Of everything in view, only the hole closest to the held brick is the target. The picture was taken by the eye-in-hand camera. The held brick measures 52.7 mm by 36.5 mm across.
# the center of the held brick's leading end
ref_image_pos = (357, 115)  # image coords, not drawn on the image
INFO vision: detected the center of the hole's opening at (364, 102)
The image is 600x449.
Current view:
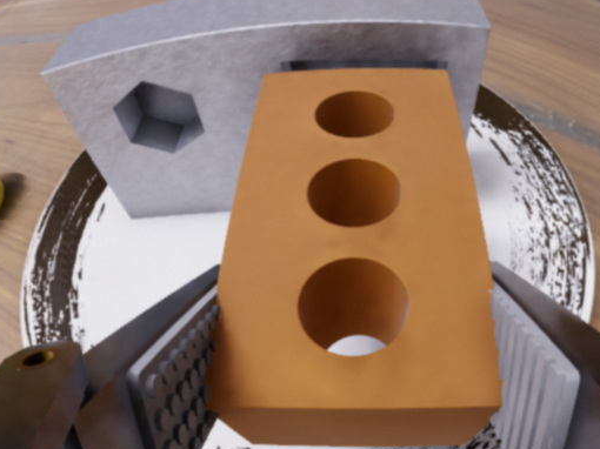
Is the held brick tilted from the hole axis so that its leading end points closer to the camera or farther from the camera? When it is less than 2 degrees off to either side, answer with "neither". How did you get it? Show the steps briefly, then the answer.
Leading end at (357, 115)
50 mm back along its center line: (357, 241)
If it were straight, that would be at (357, 243)
The difference has a component of 2.0 px closer to the camera
At about 2.33 px/mm, that's 2.0 / 2.33 = 0.9 mm
Its tail end leans asin(0.9 / 50) = 1° that way, so its leading end points farther from the camera
Answer: neither
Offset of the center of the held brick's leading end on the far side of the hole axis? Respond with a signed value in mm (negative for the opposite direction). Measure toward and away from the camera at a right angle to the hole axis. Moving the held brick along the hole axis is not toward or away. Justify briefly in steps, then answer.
Leading end at (357, 115), hole at (364, 102)
Gap along the axis ≈ 15.1 mm
Pushed straight in, it lands at (357, 88)
Its miss has a component of 14.1 px closer to the camera
Scale that way ≈ 2.27 px/mm
Offset = 14.1 / 2.27 = 6.2 mm
Answer: -6.2
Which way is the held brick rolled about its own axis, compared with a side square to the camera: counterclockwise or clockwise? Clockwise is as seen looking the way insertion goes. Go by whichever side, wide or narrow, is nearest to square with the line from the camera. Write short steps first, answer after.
Across its leading end, its midline runs from (274, 119) to (440, 116)
Square to the camera, that would run from (273, 117) to (440, 118)
So it's rolled about 2° counterclockwise
Answer: counterclockwise
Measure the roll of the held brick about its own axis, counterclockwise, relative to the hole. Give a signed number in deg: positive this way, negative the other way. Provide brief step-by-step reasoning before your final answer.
Across its leading end, its midline runs from (274, 119) to (440, 116)
Matched to the hole, that would run from (274, 118) to (440, 117)
So it's rolled about 1° counterclockwise
Answer: 1
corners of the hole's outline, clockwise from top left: (280, 61), (448, 60), (436, 142), (294, 143)
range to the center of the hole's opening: 16.1 cm
